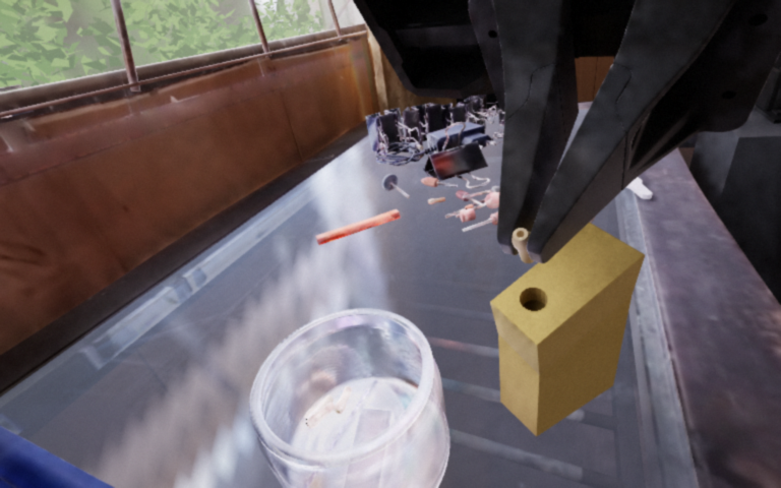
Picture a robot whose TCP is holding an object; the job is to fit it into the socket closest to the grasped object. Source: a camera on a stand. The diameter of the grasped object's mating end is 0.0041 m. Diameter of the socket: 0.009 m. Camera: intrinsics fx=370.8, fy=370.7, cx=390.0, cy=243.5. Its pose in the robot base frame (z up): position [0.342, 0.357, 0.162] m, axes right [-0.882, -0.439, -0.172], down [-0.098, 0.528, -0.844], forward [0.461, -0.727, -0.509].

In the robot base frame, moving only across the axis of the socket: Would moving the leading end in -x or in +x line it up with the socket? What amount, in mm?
-x, 0.3 mm

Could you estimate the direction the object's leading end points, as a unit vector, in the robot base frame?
[-0.06, -0.54, -0.84]

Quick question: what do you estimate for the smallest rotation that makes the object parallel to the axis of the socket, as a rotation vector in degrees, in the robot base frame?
[11, -3, 1]

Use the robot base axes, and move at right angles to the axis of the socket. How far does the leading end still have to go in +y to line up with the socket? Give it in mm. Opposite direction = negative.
-0.5

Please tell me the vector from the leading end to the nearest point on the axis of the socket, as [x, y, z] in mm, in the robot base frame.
[-0.3, -0.5, 0.2]

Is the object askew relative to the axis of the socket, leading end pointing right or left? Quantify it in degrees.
Right, 6°

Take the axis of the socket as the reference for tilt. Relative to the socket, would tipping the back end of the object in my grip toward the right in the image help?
Yes

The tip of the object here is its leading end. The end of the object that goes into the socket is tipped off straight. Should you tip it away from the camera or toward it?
toward

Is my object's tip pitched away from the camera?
Yes.
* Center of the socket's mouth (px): (533, 298)
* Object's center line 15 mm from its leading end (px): (520, 234)
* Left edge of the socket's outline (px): (519, 299)
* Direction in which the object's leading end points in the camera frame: [0.43, 0.43, 0.79]
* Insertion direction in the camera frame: [0.32, 0.59, 0.74]
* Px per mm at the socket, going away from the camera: 2.6
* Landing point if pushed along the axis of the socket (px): (532, 300)
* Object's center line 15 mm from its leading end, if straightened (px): (525, 225)
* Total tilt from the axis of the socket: 12°
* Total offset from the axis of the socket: 0.6 mm
